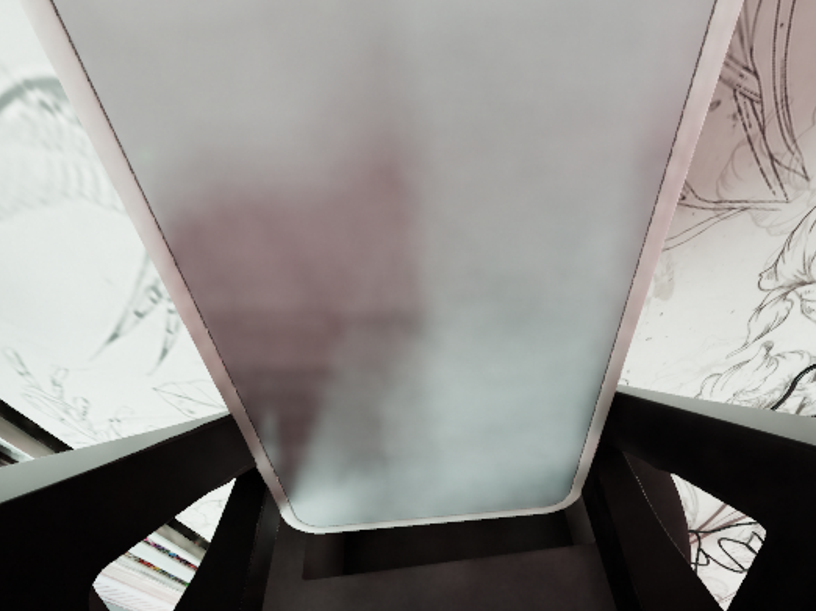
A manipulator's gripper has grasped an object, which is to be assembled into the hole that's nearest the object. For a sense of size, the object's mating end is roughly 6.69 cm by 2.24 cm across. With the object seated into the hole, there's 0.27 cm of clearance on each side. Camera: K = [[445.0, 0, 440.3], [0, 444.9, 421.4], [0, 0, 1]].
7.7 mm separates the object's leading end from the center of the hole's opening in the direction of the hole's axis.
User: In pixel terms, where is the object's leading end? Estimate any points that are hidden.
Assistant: (432, 486)

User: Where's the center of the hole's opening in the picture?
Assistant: (440, 509)

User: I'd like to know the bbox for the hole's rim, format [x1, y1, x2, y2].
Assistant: [301, 444, 596, 581]

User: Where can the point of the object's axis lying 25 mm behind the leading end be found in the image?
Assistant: (427, 415)

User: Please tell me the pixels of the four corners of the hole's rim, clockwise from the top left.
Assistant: (311, 482), (567, 444), (596, 542), (301, 581)

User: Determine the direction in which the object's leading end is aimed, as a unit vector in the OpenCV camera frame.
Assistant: [0.03, 0.70, 0.71]

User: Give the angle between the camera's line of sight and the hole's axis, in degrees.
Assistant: 26 degrees

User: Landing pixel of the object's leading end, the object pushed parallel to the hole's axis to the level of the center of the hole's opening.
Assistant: (437, 500)

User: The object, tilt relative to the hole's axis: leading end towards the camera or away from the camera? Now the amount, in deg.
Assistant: towards, 6 degrees

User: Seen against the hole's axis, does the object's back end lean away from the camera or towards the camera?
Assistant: away

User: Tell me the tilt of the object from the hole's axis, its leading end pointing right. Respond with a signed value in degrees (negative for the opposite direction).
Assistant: -9

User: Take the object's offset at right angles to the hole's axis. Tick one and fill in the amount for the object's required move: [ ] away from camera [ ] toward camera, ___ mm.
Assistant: Toward camera, 3 mm

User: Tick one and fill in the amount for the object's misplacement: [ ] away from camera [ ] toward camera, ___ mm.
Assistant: Away from camera, 3 mm

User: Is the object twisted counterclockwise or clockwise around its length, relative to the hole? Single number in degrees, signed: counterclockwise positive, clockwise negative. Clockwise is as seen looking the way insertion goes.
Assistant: 1

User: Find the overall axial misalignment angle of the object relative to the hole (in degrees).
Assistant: 11 degrees
